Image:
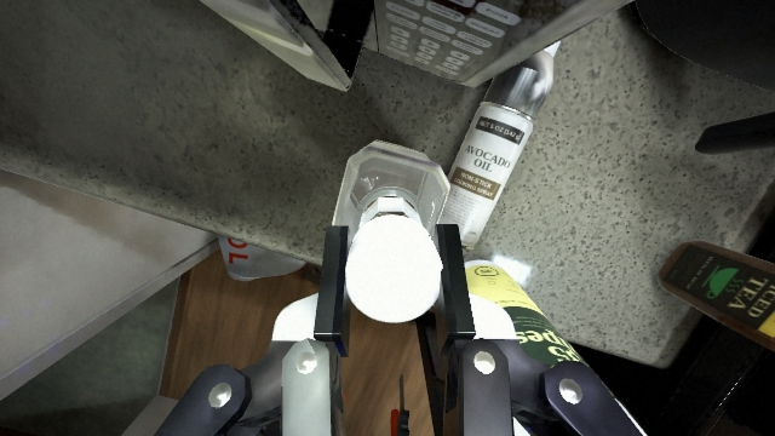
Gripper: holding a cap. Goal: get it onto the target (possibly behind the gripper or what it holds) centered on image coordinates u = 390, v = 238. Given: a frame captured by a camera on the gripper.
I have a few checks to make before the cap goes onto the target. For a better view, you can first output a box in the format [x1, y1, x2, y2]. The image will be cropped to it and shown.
[340, 140, 510, 310]
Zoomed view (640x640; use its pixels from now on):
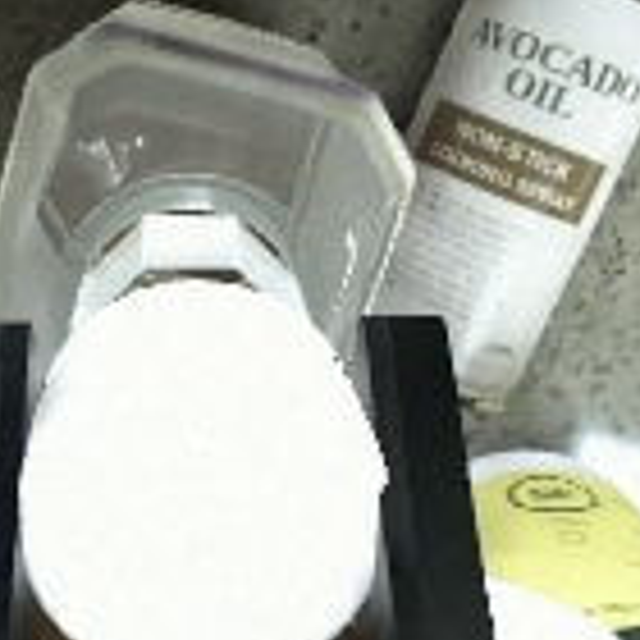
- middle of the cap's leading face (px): (195,438)
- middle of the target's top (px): (190,370)
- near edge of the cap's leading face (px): (189,278)
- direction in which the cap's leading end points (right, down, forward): [-0.01, -0.22, 0.98]
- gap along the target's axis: 8.7 mm
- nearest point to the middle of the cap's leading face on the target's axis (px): (191,399)
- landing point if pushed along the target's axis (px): (194,407)

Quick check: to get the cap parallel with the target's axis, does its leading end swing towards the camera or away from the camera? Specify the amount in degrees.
towards, 2°

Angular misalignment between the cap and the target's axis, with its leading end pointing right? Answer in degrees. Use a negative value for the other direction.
-1

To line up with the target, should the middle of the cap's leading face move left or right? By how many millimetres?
left, 0.2 mm

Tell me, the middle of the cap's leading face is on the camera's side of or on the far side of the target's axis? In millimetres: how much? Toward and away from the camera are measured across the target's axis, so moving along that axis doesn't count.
far side, 4.1 mm

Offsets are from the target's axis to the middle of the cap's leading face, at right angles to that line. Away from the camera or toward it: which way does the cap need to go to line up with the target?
toward
